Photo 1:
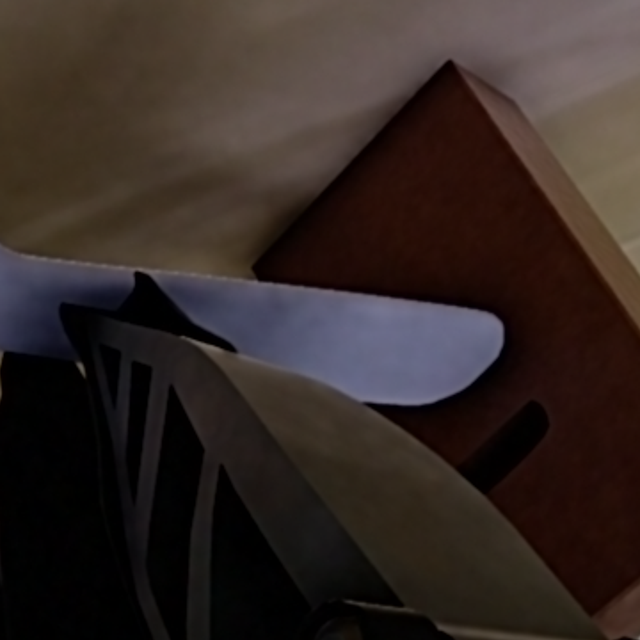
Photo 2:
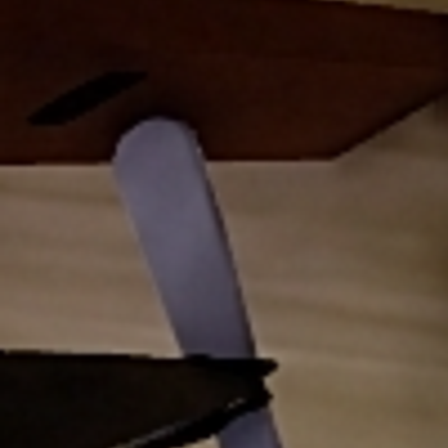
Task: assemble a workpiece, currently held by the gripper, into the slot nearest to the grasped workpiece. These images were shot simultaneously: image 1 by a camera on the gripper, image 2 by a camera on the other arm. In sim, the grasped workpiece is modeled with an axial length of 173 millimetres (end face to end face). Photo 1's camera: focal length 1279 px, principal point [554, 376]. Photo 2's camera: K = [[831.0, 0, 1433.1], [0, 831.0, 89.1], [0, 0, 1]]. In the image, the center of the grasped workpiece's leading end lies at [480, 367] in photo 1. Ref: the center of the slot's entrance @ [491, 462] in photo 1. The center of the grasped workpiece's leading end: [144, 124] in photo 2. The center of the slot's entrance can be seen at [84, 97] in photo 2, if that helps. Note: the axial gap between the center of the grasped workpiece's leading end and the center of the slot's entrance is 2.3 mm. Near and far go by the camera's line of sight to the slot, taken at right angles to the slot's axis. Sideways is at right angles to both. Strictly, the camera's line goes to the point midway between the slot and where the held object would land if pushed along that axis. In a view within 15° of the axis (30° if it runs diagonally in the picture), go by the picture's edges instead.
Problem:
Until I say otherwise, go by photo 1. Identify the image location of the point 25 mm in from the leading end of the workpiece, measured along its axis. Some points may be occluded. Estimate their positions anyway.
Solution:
[383, 352]
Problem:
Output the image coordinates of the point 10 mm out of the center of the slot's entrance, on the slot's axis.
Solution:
[453, 453]
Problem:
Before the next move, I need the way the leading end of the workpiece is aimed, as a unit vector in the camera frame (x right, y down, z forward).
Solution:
[0.48, 0.08, 0.87]
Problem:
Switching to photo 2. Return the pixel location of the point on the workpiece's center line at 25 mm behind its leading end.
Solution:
[171, 213]
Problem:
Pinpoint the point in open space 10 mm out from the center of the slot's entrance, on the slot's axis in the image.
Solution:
[102, 135]
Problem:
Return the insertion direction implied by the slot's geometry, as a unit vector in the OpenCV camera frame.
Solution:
[-0.51, -0.86, 0.06]
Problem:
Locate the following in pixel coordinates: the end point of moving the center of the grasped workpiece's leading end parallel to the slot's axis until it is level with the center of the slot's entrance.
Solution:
[140, 116]
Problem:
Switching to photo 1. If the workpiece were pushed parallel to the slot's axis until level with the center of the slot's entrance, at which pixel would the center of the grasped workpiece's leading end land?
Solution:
[488, 370]
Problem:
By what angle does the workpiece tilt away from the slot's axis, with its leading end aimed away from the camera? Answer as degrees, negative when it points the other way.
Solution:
+4
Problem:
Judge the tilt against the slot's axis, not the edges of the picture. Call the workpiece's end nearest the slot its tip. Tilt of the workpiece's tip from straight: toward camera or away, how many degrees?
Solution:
Away, 4°
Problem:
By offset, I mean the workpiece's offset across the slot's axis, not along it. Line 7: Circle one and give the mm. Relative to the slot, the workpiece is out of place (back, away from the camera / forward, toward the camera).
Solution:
Back, away from the camera, 5 mm
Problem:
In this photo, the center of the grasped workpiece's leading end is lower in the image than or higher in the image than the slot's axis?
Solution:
Higher
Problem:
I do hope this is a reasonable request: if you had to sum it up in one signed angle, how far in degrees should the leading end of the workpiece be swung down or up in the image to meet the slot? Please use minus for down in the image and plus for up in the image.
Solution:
-5°
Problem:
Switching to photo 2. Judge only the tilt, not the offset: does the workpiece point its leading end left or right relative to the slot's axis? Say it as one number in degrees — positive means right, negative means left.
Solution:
+5
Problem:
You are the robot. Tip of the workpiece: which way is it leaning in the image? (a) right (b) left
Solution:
a
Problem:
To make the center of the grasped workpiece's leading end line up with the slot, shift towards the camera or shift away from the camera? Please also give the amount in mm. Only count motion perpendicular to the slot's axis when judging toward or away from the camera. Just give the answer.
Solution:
13 mm towards
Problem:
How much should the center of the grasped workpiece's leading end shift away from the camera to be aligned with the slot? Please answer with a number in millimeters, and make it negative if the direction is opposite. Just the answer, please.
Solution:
-13
